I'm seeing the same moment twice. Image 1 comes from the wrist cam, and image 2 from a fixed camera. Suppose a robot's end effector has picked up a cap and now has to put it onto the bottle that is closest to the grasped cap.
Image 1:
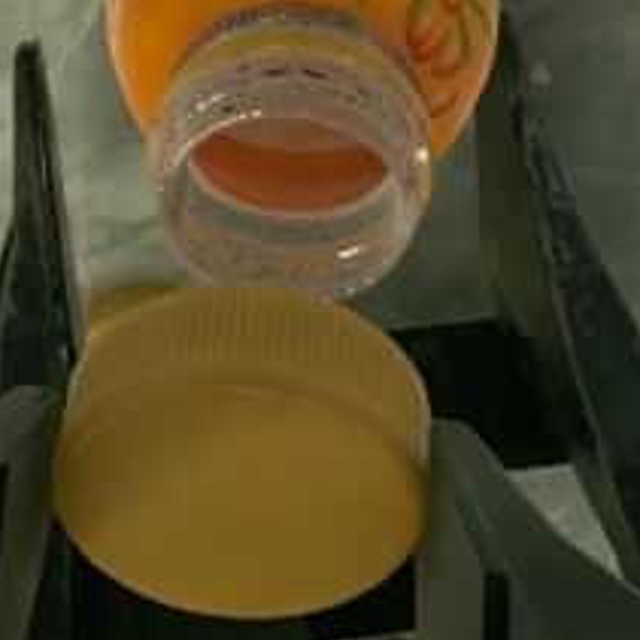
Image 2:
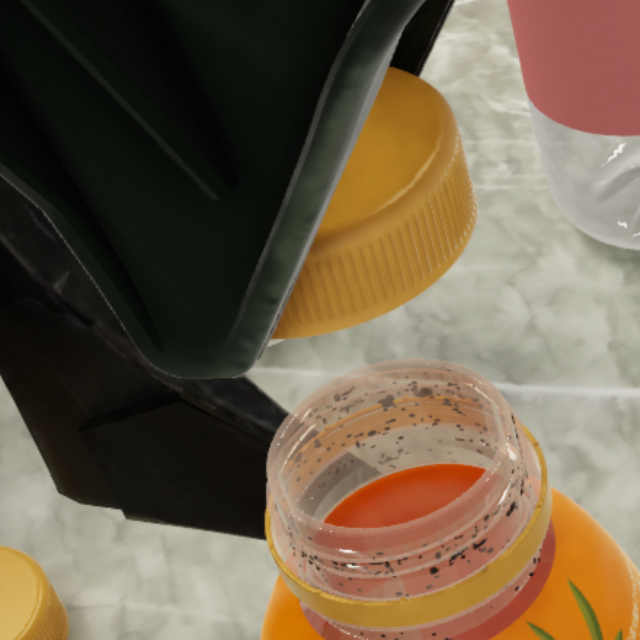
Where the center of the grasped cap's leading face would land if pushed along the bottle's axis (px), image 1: [268, 224]

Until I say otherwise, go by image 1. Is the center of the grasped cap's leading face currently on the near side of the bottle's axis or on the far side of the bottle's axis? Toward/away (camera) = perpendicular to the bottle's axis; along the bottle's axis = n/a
Far side

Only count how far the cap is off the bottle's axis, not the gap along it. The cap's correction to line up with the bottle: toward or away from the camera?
Toward
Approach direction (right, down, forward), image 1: [0.02, -0.60, 0.80]
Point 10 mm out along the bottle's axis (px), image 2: [370, 389]

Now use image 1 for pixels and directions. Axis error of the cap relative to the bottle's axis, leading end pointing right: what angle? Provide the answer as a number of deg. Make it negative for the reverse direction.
+1

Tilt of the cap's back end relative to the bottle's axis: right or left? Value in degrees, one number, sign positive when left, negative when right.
+1
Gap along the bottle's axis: 34.5 mm

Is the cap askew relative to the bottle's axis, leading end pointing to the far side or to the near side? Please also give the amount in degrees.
Far side, 1°
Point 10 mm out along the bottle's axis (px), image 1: [282, 264]
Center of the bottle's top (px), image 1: [286, 215]
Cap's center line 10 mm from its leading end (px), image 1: [241, 488]
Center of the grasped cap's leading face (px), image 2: [318, 233]
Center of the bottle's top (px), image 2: [387, 442]
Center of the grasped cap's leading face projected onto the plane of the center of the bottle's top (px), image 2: [381, 429]
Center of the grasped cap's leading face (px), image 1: [249, 418]
